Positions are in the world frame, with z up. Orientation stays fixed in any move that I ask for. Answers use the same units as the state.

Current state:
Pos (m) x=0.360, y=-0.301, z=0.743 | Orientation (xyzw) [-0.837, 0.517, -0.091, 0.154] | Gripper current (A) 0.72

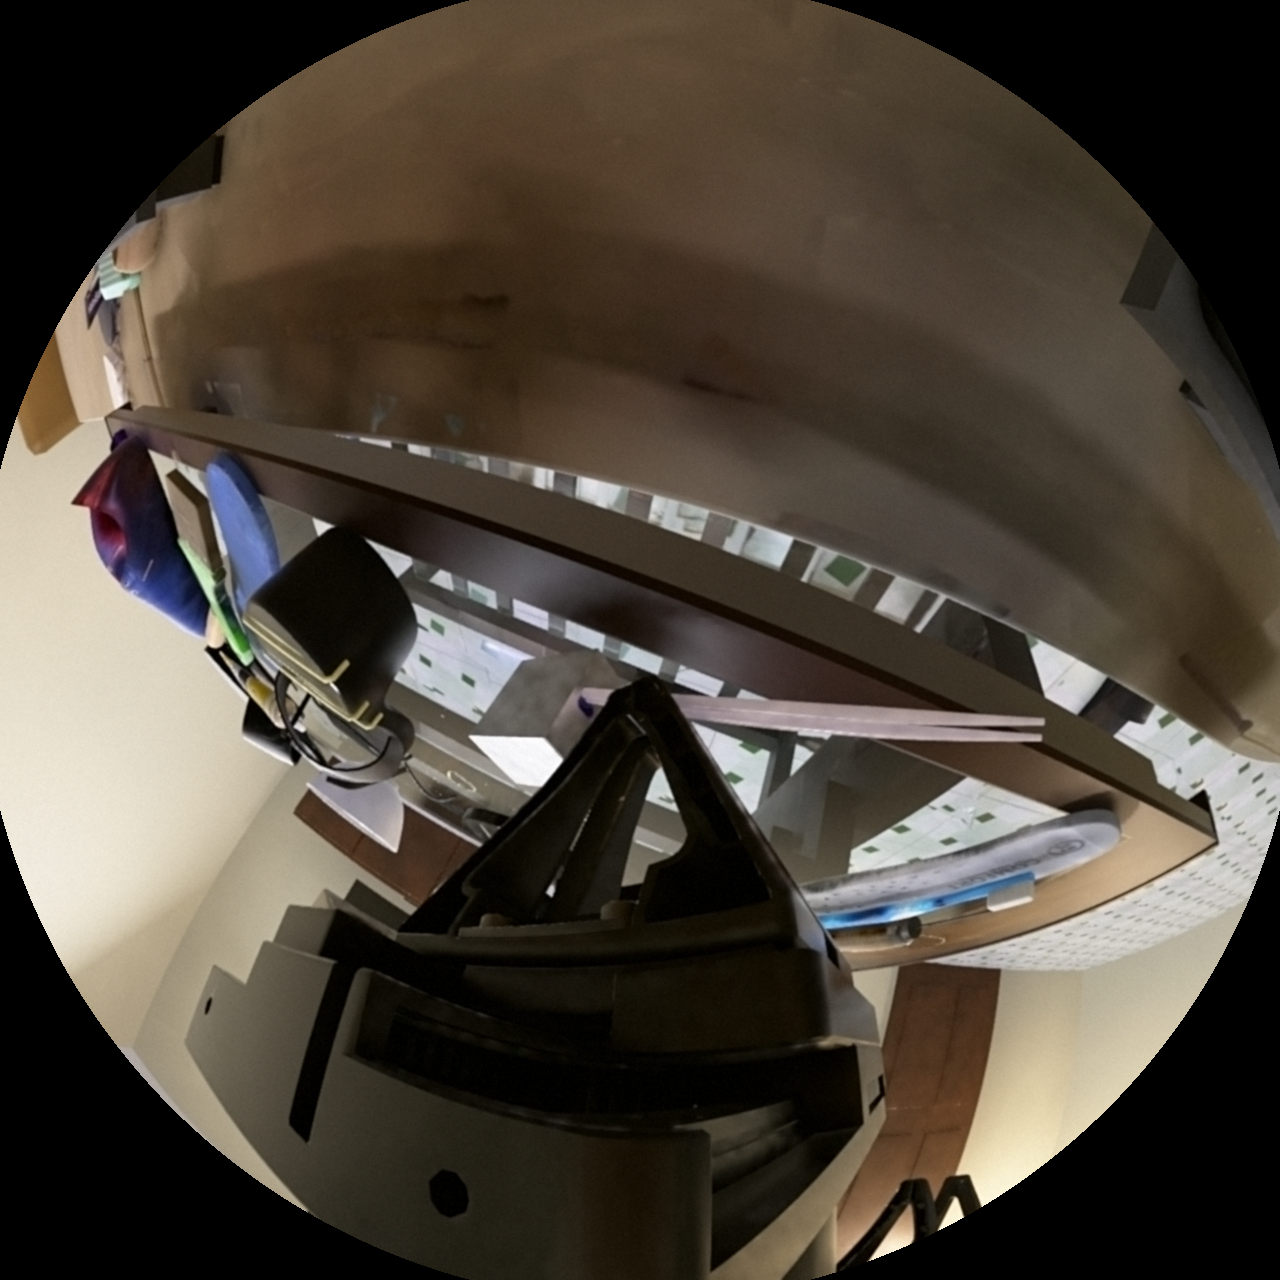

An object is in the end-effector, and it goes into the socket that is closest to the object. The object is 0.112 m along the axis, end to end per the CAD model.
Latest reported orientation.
[-0.837, 0.517, -0.091, 0.154]
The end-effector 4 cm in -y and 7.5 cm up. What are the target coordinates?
x=0.360, y=-0.341, z=0.818
